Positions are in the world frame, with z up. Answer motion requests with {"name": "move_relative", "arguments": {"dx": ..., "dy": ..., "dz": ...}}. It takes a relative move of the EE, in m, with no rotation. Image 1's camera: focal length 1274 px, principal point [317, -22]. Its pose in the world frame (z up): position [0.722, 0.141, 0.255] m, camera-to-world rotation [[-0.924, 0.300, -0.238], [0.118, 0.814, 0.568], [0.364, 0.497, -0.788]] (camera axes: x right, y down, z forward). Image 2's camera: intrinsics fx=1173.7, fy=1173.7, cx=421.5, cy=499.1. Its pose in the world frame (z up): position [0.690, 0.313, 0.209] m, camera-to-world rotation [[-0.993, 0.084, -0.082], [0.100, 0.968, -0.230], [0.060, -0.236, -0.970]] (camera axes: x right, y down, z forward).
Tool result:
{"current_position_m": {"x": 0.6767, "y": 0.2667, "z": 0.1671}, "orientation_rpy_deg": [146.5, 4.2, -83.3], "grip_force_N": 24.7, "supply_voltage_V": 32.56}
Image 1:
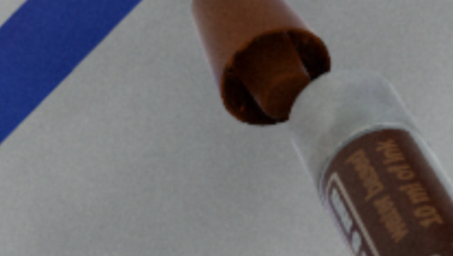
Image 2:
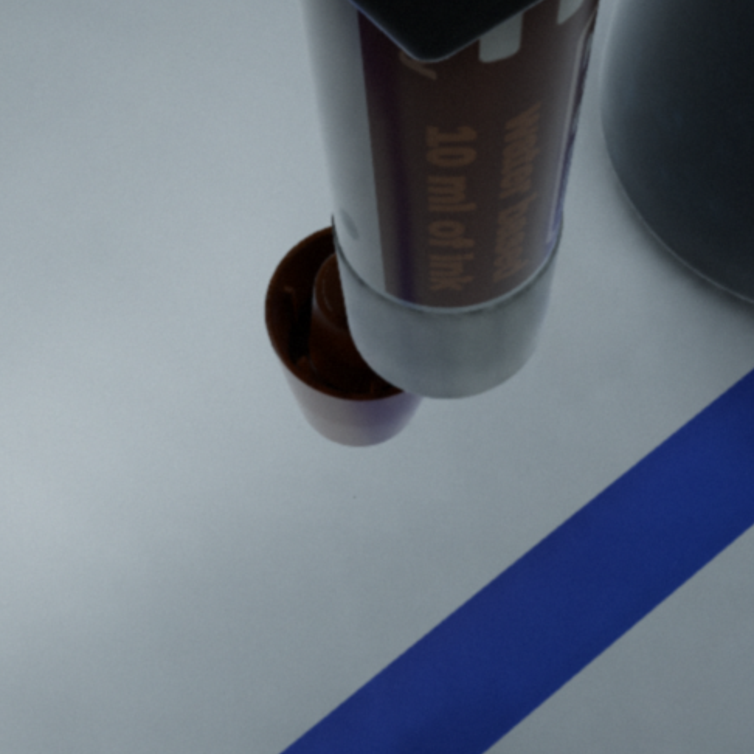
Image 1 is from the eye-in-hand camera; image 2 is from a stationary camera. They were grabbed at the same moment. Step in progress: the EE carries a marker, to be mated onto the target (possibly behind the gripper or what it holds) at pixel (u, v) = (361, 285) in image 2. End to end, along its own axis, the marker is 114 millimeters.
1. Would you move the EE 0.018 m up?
{"name": "move_relative", "arguments": {"dx": 0.0000, "dy": 0.0000, "dz": 0.0180}}
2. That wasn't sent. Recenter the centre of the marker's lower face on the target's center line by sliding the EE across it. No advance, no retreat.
{"name": "move_relative", "arguments": {"dx": 0.0073, "dy": -0.0042, "dz": 0.0000}}
